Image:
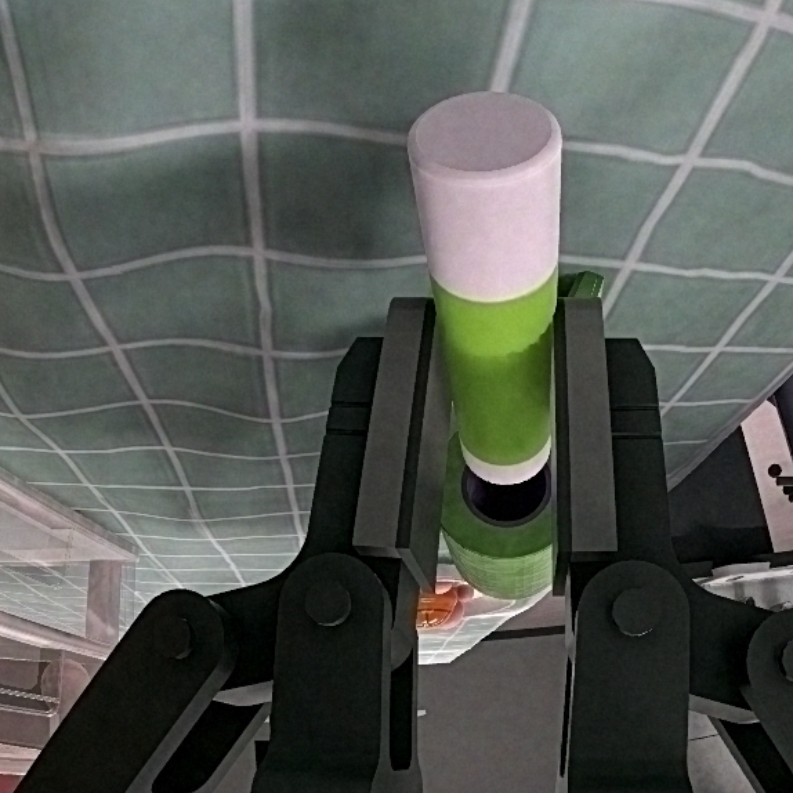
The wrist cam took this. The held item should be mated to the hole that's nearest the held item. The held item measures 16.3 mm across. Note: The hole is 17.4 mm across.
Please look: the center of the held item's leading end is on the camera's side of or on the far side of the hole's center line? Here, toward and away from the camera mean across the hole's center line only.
Camera's side
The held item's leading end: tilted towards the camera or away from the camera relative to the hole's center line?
Towards
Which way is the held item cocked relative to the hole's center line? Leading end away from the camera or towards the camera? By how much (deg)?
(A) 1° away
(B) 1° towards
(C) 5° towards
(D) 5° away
C
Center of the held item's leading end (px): (506, 446)
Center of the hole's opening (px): (506, 483)
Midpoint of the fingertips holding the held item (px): (498, 372)
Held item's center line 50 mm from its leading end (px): (492, 257)
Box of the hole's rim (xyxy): [467, 447, 546, 521]
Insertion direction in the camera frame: [0.02, 0.49, 0.87]
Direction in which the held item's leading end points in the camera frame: [0.04, 0.57, 0.82]
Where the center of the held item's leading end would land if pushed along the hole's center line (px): (508, 492)
